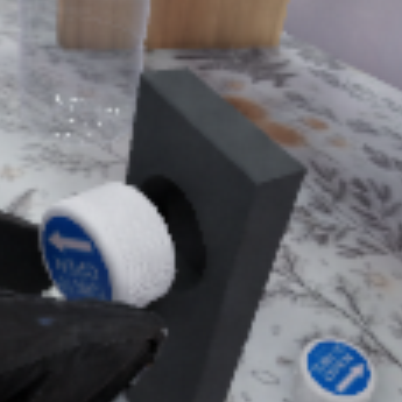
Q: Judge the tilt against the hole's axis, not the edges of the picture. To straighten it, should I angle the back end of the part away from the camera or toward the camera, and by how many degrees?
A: Away from the camera, 7 degrees
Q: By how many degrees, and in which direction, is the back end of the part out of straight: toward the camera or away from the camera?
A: 7°, toward the camera
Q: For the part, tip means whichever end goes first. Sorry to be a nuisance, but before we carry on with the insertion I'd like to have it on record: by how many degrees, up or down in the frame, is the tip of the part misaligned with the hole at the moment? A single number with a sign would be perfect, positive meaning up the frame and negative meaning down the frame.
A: +7°
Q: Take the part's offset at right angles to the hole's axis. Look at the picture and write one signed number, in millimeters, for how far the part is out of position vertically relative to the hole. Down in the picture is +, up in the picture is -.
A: -1.4 mm
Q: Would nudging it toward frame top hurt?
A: Yes
